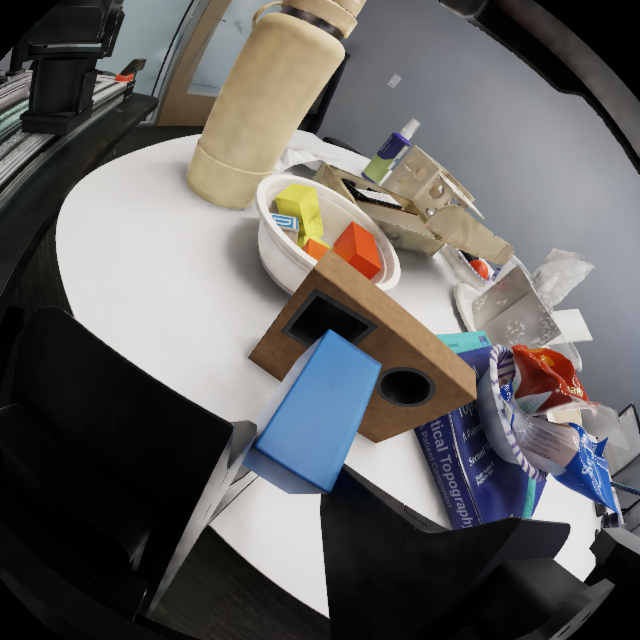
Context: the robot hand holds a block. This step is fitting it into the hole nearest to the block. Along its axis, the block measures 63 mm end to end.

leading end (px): [337, 361]
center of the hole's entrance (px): [325, 329]
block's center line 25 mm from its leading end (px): [315, 399]
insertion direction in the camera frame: [0.33, -0.59, 0.74]
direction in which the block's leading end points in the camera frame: [0.40, -0.57, 0.72]
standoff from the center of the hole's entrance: 20 mm
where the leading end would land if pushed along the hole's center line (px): [347, 335]
